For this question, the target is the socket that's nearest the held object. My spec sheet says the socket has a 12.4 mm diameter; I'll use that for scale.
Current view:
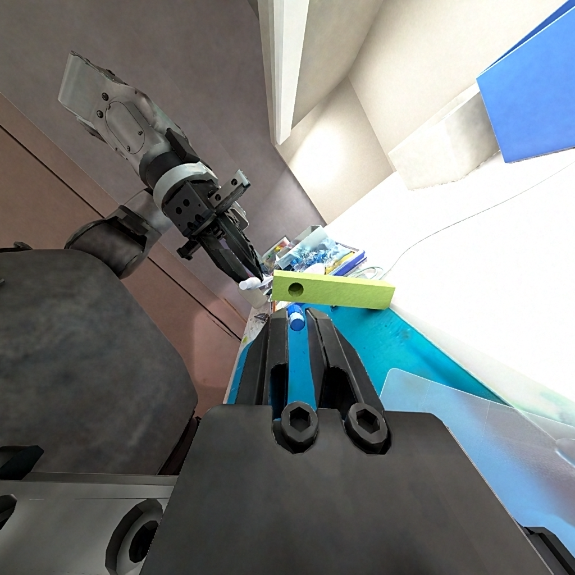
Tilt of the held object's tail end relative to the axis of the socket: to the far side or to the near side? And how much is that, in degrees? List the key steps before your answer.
If it were straight, the held object would be seen about 29° from end-on
It's seen about 22° from end-on
Its tail end leans 29 - 22 = 7° to the near side, so its leading end points to the far side
Answer: Near side, 7°
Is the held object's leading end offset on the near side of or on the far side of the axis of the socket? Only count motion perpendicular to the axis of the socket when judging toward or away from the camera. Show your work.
Leading end at (293, 312), socket at (295, 289)
Gap along the axis ≈ 27.7 mm
Pushed straight in, it lands at (290, 295)
Its miss has a component of 4.3 px to the far side
Scale that way ≈ 1.14 px/mm
Offset = 4.3 / 1.14 = 3.8 mm
Answer: Far side
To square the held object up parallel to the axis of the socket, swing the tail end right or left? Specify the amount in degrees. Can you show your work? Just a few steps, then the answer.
Leading end at (293, 312)
10 mm back along its center line: (295, 318)
If it were straight, that would be at (295, 319)
The difference has a component of 0.6 px right
At about 1.64 px/mm, that's 0.6 / 1.64 = 0.4 mm
Its tail end leans asin(0.4 / 10) = 2° that way, so its leading end points left
Answer: Left, 2°
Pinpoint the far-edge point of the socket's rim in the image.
(297, 296)
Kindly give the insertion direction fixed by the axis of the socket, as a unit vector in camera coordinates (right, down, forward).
[-0.06, -0.35, 0.93]
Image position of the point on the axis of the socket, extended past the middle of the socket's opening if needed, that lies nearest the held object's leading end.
(300, 305)
